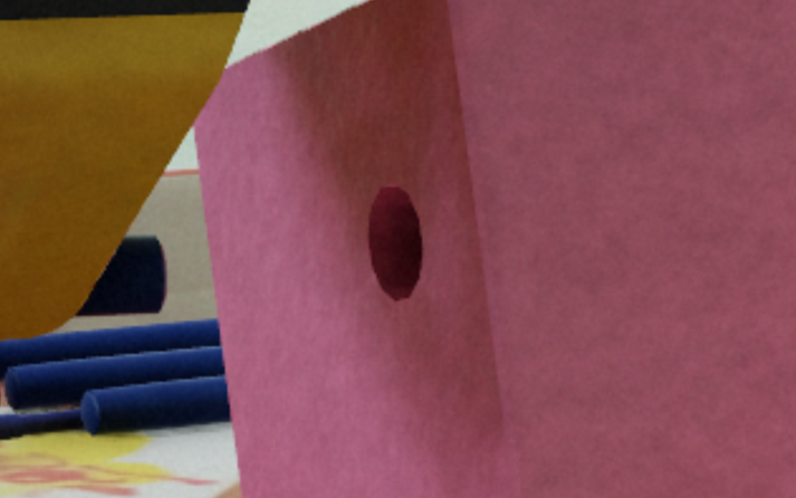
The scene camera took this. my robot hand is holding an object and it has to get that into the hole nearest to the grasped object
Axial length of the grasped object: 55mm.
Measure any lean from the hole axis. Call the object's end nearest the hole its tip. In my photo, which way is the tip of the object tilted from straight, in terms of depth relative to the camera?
Toward the camera
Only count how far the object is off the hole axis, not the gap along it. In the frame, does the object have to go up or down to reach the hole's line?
It has to go up in the frame.
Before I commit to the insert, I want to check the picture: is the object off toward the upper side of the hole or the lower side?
It's off toward the lower side in the picture.
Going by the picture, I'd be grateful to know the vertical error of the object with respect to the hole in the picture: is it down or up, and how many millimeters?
Down, 1.1 mm
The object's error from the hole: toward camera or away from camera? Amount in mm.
Away from camera, 2.8 mm.
